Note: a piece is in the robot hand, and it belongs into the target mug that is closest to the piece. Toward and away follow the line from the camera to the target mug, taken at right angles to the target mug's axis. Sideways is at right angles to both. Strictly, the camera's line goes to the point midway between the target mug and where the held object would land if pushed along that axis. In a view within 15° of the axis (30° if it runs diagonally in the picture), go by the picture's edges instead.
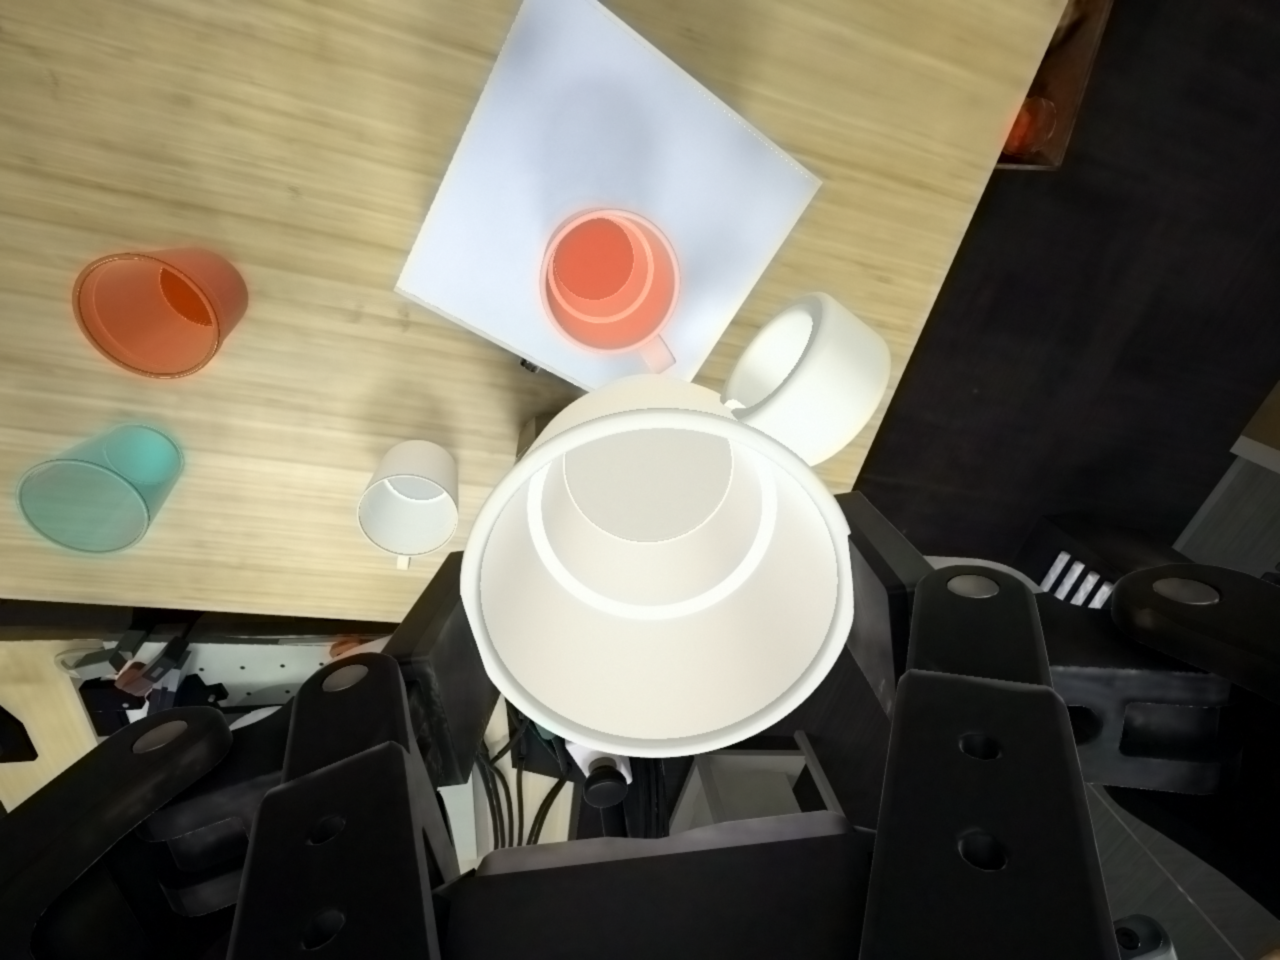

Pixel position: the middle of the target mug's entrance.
[611, 285]
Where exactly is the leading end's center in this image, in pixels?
[648, 464]
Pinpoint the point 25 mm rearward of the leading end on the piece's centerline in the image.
[651, 502]
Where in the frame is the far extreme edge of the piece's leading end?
[686, 538]
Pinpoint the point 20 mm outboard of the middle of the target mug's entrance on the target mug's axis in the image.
[618, 296]
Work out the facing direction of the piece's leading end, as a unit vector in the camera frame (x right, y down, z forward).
[-0.02, -0.36, 0.93]
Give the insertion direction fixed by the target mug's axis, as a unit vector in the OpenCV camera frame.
[-0.18, -0.48, 0.86]
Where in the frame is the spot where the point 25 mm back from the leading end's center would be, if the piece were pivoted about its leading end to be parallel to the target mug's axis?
[669, 516]
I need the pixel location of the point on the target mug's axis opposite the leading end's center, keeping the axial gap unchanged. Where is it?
[692, 410]
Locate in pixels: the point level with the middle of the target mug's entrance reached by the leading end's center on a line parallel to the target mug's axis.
[587, 318]
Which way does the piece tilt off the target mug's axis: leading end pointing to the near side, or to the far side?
Far side
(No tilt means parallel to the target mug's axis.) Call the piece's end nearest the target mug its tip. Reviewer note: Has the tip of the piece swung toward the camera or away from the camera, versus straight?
The tip has swung 12° away from the camera.
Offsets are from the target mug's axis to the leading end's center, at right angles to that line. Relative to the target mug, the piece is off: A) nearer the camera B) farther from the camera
B
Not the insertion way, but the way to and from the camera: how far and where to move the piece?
7.7 mm closer to the camera
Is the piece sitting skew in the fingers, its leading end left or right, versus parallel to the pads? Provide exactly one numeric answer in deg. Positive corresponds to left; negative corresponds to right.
+1
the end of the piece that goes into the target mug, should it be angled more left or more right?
left
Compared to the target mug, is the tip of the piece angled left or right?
Right.
